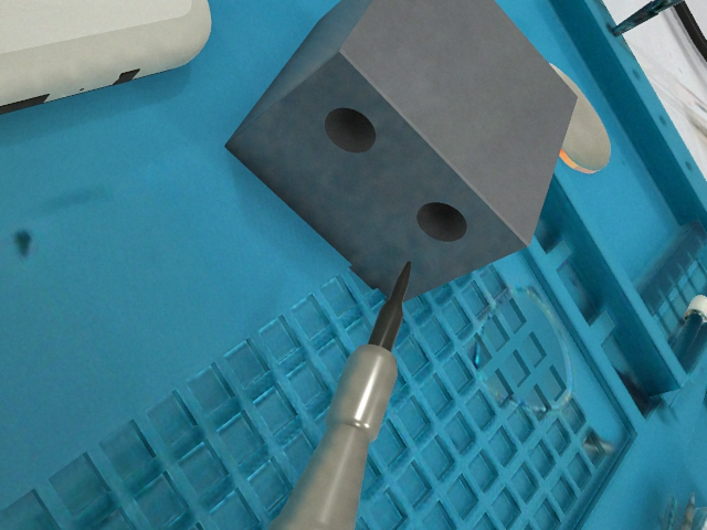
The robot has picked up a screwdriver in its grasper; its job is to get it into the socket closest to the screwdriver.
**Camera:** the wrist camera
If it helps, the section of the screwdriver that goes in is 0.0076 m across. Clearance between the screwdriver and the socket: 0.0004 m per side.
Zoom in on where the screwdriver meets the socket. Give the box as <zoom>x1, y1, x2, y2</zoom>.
<zoom>300, 130, 550, 380</zoom>
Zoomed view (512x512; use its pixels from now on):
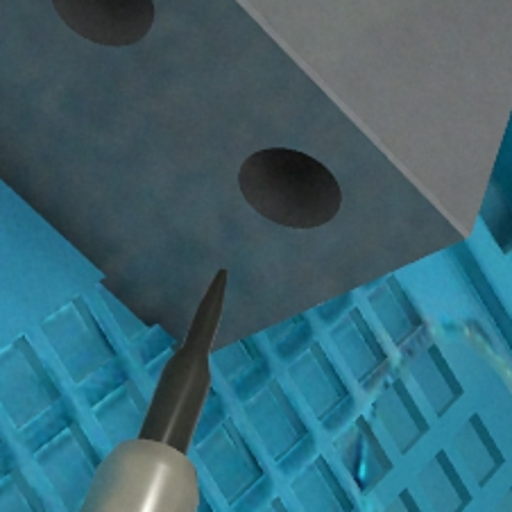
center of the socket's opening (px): [289, 188]
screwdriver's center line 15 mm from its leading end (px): [167, 429]
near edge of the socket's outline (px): [305, 153]
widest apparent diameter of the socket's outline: 107 px
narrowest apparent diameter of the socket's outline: 75 px
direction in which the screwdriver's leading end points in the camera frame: [0.31, -0.76, 0.57]
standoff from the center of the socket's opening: 8.9 mm
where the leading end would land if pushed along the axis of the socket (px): [257, 195]
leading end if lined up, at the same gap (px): [256, 265]
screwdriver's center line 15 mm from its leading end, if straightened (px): [158, 415]
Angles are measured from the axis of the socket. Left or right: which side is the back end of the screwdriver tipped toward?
Right
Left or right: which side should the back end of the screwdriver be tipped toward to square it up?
Left
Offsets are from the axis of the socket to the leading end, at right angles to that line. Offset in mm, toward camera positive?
-2.2 mm
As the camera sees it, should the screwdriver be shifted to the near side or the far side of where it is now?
the near side
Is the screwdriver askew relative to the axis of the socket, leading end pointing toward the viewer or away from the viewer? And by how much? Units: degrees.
toward, 4.9°
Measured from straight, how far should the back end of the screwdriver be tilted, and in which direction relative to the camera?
4.9°, toward the camera
